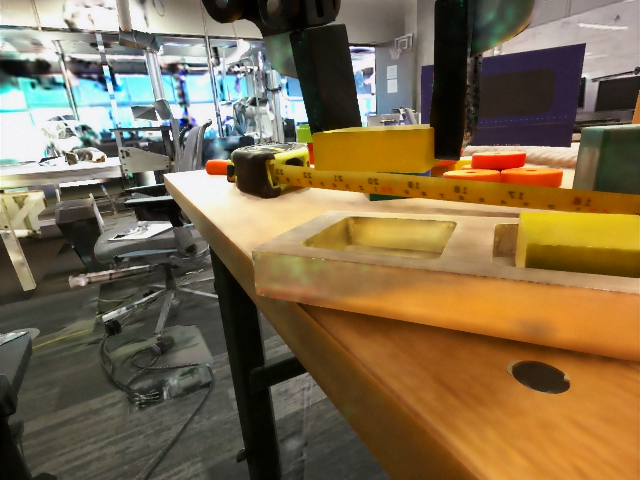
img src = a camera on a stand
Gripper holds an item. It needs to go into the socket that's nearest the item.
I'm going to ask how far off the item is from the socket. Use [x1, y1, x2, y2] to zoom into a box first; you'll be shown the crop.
[190, 10, 490, 310]
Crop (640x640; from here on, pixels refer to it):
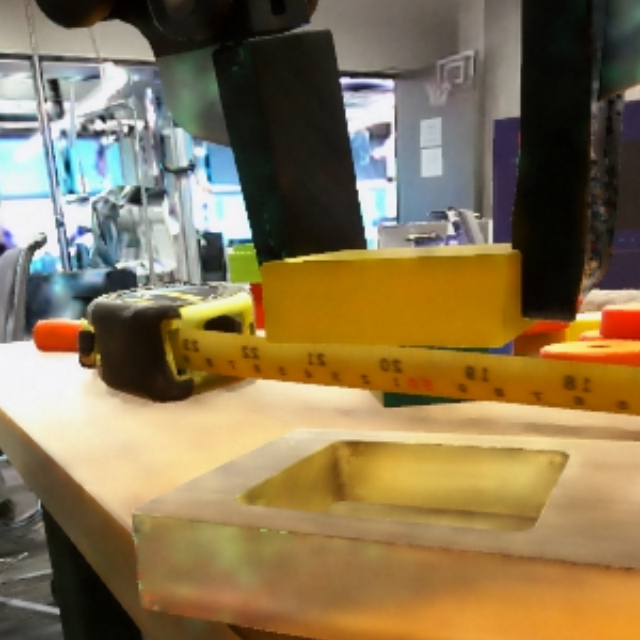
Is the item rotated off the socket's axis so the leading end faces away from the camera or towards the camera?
Away
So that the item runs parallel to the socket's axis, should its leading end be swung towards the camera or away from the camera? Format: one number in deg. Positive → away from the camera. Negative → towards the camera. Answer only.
-3
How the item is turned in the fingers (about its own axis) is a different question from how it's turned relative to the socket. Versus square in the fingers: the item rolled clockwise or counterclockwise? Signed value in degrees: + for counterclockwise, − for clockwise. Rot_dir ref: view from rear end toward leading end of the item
7
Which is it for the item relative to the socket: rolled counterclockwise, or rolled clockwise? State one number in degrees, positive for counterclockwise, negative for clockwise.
-1
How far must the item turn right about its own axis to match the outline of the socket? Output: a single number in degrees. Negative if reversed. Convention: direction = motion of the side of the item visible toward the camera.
1
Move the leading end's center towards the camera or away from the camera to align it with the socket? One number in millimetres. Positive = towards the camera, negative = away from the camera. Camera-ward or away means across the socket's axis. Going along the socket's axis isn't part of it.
2.4
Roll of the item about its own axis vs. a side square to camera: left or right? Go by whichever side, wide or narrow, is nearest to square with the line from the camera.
Left
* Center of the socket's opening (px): (411, 476)
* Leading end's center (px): (410, 330)
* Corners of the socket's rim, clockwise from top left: (227, 506), (336, 439), (572, 450), (531, 535)
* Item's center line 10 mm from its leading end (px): (410, 255)
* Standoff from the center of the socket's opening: 20.6 mm
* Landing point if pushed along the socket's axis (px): (412, 472)
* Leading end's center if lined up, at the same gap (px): (408, 332)
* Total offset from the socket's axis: 2.4 mm
